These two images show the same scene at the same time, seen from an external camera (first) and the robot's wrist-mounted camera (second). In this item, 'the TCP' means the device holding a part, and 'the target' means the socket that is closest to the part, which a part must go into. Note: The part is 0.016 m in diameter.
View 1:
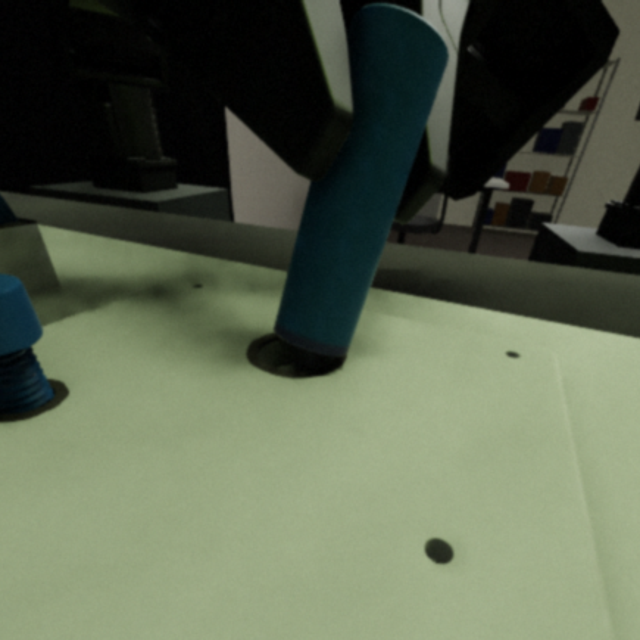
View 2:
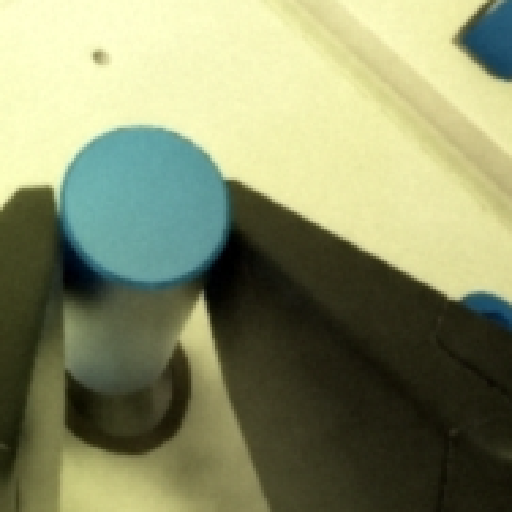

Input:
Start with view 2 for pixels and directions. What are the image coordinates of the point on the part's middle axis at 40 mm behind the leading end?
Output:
(137, 234)

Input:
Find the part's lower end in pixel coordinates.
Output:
(113, 333)

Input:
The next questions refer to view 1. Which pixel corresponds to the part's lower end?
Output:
(310, 342)

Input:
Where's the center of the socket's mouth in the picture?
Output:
(296, 351)

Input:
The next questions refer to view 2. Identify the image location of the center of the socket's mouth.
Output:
(117, 370)

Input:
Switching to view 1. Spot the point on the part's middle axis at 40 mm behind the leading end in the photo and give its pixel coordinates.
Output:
(379, 110)

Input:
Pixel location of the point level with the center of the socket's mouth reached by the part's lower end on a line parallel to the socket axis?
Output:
(310, 357)

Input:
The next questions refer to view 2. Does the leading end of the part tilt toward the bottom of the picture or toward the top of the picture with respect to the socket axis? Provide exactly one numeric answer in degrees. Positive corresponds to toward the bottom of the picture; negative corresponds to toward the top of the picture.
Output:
-6

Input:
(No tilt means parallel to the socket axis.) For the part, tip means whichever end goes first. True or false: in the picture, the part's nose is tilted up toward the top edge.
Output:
True

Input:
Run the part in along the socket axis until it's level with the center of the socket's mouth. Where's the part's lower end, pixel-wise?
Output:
(104, 342)

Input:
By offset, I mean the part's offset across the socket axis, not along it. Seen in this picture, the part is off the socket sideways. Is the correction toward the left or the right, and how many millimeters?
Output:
Toward the right, 1.8 mm

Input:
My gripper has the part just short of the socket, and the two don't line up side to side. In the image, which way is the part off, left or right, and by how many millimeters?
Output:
Left, 1.8 mm

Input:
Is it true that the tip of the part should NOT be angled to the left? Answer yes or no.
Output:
no

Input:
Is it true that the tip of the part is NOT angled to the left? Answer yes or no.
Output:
yes

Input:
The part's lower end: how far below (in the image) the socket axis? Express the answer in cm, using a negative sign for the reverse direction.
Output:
-0.36

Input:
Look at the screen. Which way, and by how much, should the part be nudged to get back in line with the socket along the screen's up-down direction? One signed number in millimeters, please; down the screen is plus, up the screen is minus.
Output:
+3.6 mm

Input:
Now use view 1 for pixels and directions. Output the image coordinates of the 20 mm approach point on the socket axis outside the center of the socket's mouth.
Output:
(297, 253)

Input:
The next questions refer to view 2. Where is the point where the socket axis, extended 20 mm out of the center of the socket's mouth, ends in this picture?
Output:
(178, 318)

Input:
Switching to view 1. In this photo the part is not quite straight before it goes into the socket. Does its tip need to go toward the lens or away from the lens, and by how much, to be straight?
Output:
Away from the lens, 12°

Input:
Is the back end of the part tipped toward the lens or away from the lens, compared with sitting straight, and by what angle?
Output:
Away from the lens, 12°
